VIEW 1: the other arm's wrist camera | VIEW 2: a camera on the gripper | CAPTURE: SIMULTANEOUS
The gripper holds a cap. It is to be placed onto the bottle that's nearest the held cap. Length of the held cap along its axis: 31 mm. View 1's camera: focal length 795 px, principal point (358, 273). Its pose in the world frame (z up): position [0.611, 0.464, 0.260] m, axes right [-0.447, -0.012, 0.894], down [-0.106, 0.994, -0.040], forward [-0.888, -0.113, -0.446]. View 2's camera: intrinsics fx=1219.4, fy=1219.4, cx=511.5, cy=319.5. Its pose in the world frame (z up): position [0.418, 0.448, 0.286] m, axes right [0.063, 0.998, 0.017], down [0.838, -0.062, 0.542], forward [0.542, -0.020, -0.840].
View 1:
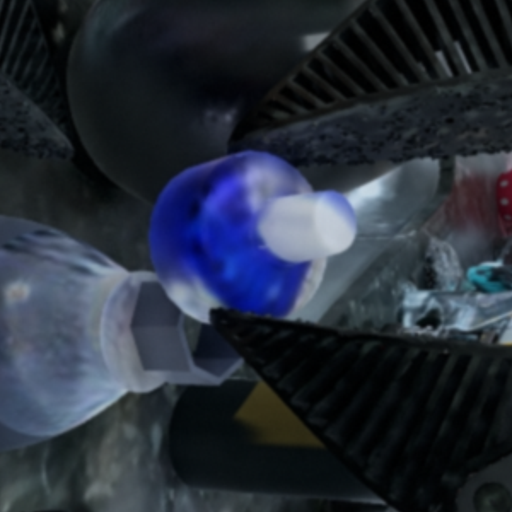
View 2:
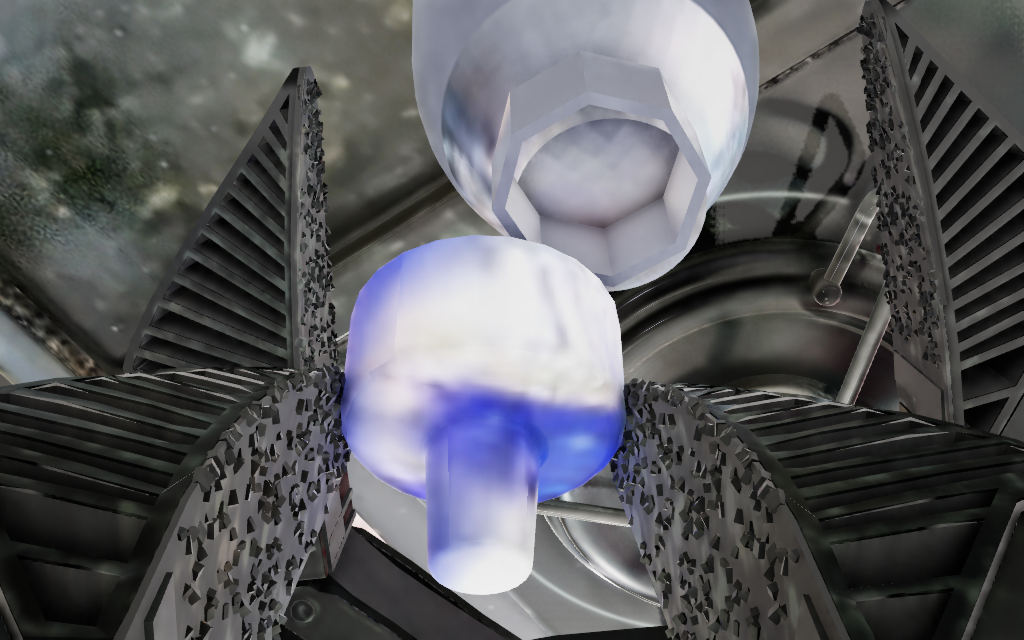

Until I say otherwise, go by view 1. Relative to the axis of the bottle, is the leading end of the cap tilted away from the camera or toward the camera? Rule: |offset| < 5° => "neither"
Away
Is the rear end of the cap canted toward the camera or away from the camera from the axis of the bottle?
Toward
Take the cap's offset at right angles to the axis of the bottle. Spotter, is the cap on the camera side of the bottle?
Yes
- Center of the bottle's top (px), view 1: (217, 323)
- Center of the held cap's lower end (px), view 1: (216, 245)
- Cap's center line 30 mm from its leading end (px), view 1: (333, 221)
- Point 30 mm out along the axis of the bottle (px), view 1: (350, 321)
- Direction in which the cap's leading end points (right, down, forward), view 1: [-0.74, 0.10, 0.66]
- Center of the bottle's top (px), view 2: (601, 194)
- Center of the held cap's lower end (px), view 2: (485, 327)
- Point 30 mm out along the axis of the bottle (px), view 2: (626, 343)
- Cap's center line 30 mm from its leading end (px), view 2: (480, 562)
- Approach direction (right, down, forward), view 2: [-0.02, -0.54, 0.84]
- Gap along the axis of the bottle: 8 mm
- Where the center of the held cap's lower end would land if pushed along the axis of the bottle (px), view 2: (485, 290)
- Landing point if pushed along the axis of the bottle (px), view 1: (182, 247)
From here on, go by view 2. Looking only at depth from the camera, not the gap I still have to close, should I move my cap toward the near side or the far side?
Toward the near side.
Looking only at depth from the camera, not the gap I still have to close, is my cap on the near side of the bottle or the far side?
It's on the far side.
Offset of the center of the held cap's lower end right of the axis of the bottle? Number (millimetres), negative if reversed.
-14
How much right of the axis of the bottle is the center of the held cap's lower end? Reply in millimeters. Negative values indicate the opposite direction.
-14
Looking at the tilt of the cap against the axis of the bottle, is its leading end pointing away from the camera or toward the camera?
Toward
